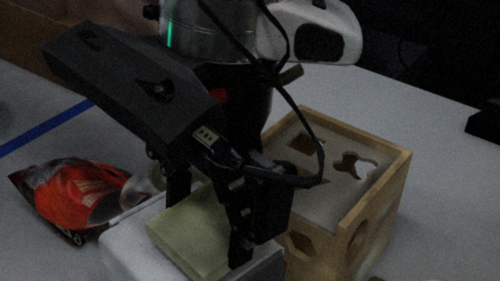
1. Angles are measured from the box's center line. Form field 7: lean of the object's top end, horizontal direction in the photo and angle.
Left, 5.3°

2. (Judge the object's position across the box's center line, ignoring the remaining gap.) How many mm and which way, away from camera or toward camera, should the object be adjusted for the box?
11.6 mm away from the camera.

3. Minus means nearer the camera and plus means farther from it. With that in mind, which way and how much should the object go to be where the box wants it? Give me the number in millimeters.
+11.6 mm

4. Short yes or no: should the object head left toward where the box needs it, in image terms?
Yes

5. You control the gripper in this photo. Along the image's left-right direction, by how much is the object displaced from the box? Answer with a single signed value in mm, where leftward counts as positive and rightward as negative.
-16.9 mm

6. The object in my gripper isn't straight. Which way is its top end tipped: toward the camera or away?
Toward the camera.

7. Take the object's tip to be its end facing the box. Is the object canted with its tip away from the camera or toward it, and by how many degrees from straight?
Tip away from the camera, 2.8°
